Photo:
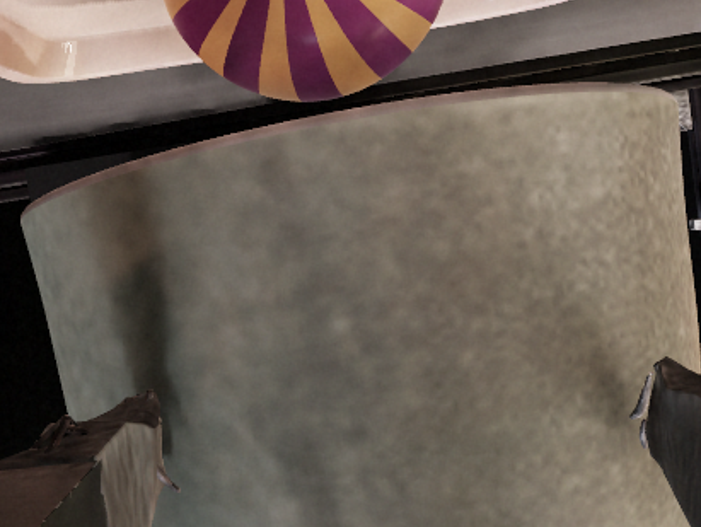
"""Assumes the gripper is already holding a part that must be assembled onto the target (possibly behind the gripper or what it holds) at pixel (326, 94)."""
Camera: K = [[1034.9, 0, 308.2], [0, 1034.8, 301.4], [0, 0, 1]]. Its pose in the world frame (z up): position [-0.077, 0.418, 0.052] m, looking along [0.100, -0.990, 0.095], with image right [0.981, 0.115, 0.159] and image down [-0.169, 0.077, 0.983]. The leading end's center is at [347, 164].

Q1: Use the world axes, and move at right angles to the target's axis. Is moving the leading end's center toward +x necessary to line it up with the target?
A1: no
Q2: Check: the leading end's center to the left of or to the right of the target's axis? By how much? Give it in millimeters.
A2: right, 2 mm
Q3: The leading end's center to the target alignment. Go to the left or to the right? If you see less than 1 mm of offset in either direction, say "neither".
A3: left
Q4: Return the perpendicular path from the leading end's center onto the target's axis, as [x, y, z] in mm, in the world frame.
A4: [-1.8, -0.1, 0.0]
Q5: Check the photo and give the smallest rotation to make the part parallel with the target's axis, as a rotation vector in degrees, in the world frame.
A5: [6, 0, 0]
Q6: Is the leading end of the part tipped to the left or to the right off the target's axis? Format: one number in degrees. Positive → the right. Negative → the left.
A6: -1
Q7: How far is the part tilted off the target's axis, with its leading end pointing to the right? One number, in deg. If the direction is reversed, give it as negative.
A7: -1
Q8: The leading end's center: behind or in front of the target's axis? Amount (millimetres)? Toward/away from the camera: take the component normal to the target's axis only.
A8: Unclear from this view: probably between 6 mm in front and 8 mm behind. I'd look again from closer, or from another side.
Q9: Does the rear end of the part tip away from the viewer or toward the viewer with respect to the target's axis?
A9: toward
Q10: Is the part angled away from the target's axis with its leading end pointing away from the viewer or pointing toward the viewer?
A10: away
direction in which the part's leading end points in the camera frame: [-0.16, -0.99, 0.01]
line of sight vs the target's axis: 84 deg
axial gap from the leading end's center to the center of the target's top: 14 mm
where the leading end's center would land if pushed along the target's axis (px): [336, 93]
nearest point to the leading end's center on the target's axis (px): [338, 166]
